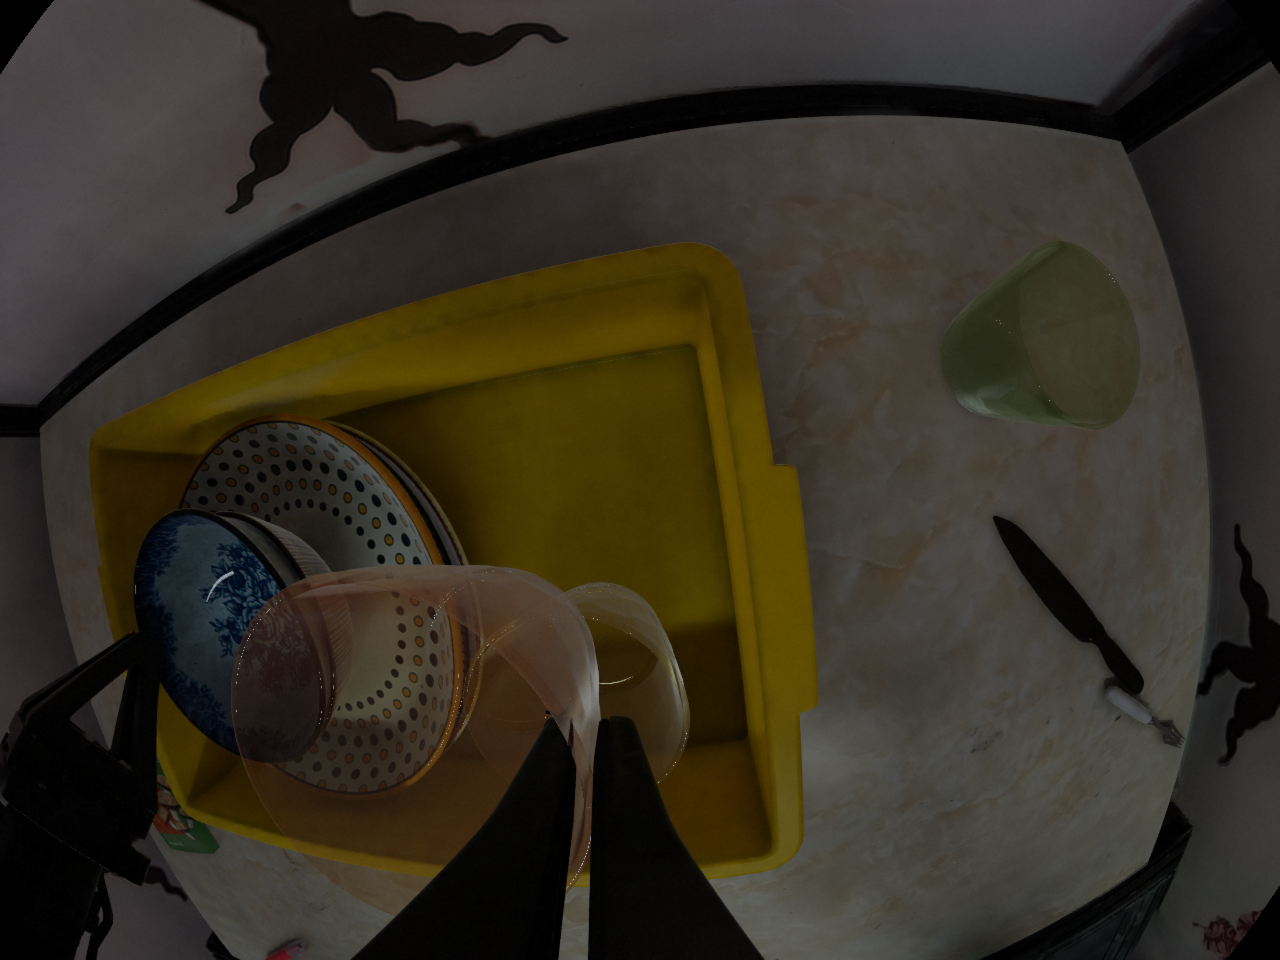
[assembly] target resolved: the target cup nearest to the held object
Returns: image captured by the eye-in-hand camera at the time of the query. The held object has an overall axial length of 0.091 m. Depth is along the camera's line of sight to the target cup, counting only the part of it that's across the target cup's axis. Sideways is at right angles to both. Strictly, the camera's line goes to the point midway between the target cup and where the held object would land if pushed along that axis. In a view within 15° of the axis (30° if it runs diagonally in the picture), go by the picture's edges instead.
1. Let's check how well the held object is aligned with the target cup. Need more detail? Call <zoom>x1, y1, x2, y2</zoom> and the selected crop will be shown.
<zoom>220, 210, 880, 870</zoom>
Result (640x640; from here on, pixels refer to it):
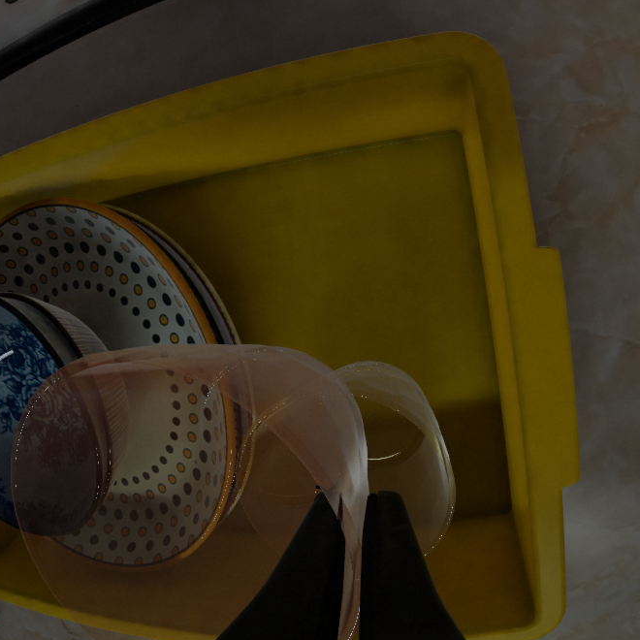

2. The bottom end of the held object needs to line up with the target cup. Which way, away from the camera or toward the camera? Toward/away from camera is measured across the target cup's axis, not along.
away

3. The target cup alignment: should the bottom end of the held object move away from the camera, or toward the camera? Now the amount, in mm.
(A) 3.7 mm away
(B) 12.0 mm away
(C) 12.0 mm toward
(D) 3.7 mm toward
B

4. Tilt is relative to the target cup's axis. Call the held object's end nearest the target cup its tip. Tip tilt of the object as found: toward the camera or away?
As found, the tip is tilted 3° away from the camera.

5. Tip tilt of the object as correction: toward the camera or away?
As correction, the tip should be tilted 3° toward the camera.

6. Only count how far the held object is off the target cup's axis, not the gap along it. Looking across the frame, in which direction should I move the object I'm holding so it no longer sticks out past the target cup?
To the right.

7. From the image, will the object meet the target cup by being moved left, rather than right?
No
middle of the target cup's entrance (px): (341, 494)
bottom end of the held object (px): (279, 430)
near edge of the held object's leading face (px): (318, 358)
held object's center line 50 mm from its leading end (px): (228, 483)
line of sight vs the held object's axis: 25°
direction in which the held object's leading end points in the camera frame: [0.04, 0.02, 1.00]
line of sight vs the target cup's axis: 30°
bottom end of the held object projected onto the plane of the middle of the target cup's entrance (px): (281, 428)
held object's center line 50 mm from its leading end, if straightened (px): (226, 492)
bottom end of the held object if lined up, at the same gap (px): (340, 497)
